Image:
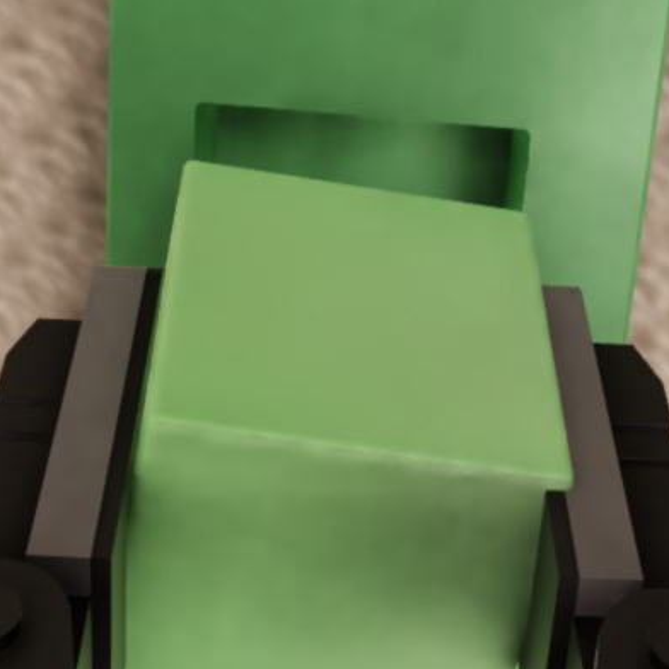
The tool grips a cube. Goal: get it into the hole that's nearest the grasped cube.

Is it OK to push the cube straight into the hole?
Not yet. Swing the cube's back end 4 degrees left and 3 degrees towards the camera, pivoting on its leading end. Roll it 7 degrees counterclockwise, as seen from its back end. Move the cube 2 mm right and 2 mm away from the camera. Then push it straight in.

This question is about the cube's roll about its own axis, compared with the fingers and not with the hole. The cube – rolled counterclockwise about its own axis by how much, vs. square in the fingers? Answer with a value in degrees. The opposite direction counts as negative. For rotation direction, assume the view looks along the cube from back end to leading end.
-7

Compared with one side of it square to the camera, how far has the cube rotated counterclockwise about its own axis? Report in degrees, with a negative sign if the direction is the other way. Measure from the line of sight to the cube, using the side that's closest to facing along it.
-10

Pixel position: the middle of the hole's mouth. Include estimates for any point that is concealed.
(352, 259)

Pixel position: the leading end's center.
(327, 320)

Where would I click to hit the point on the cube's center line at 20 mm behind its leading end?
(325, 465)

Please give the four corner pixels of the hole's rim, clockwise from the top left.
(195, 101), (531, 129), (500, 407), (186, 379)

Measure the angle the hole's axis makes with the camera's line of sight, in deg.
35

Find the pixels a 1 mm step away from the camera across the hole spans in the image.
7.4

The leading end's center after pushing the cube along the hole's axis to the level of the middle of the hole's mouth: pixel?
(336, 240)

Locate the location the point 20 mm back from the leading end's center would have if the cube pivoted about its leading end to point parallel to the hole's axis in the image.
(312, 454)

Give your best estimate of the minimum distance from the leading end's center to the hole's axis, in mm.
3

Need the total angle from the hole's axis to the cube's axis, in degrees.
5
